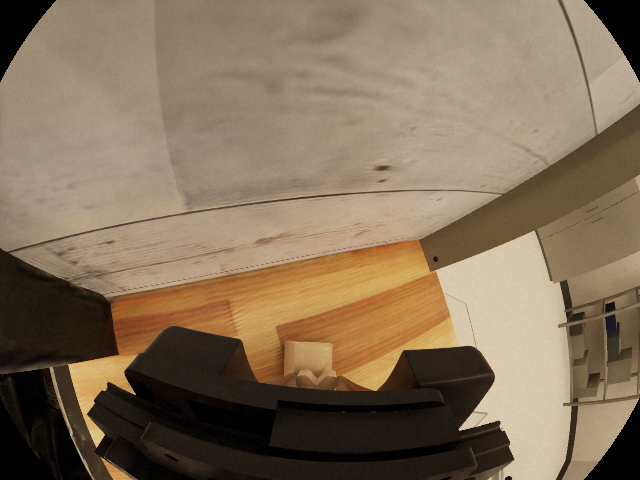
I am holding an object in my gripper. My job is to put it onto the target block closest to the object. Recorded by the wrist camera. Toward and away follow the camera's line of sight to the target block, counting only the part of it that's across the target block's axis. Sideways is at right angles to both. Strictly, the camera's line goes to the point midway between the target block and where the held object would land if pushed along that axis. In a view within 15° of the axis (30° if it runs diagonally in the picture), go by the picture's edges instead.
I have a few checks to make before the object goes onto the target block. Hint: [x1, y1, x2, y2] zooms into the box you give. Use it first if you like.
[240, 310, 390, 460]
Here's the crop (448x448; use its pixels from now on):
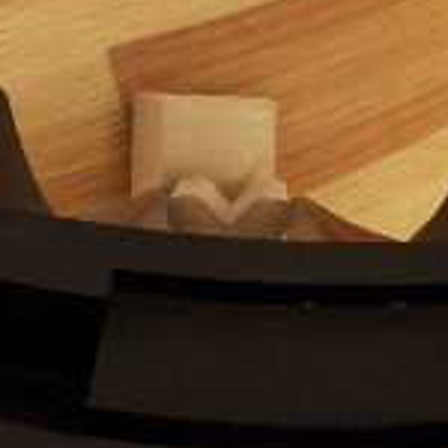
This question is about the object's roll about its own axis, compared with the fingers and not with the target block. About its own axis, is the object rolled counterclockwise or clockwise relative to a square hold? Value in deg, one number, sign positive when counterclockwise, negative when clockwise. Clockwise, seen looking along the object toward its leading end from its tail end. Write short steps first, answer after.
Across its leading end, its midline runs from (174, 226) to (286, 230)
Square in the fingers, that would run from (174, 224) to (286, 232)
So it's rolled about 3° counterclockwise
Answer: 3
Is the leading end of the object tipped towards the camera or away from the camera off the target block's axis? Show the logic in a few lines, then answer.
Leading end at (230, 229)
10 mm back along its center line: (229, 238)
If it were straight, that would be at (246, 238)
The difference has a component of 13.7 px towards the camera
At about 4.11 px/mm, that's 13.7 / 4.11 = 3.3 mm
Its tail end leans asin(3.3 / 10) = 19° that way, so its leading end points away from the camera
Answer: Away
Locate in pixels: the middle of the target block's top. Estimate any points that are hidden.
(220, 161)
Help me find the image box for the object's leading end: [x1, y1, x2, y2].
[173, 175, 287, 279]
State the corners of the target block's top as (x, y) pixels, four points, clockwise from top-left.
(161, 99), (278, 100), (276, 217), (159, 222)
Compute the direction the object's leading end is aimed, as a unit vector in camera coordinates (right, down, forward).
[0.01, 0.37, 0.93]
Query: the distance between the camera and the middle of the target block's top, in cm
18.4 cm
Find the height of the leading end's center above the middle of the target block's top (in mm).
7.3
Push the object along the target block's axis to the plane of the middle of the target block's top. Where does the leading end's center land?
(219, 223)
